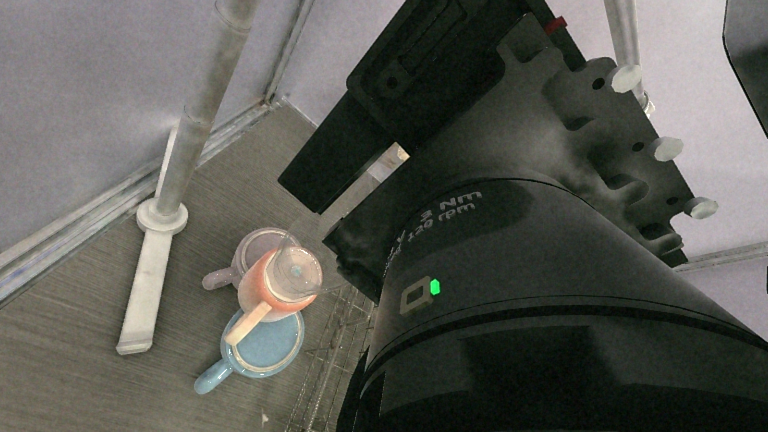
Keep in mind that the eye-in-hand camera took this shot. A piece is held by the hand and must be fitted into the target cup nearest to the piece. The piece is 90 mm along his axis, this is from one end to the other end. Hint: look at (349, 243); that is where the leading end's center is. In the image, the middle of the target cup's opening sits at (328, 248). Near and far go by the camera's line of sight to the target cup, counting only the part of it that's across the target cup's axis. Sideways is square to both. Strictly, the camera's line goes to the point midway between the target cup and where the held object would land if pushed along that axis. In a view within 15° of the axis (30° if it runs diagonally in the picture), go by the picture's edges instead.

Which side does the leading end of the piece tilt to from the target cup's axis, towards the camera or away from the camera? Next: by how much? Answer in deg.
Away, 1°
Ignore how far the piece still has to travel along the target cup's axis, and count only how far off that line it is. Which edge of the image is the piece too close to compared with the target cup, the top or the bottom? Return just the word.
bottom
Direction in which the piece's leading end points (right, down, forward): [-0.62, 0.39, 0.68]
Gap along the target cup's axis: 32.1 mm
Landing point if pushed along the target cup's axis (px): (332, 254)
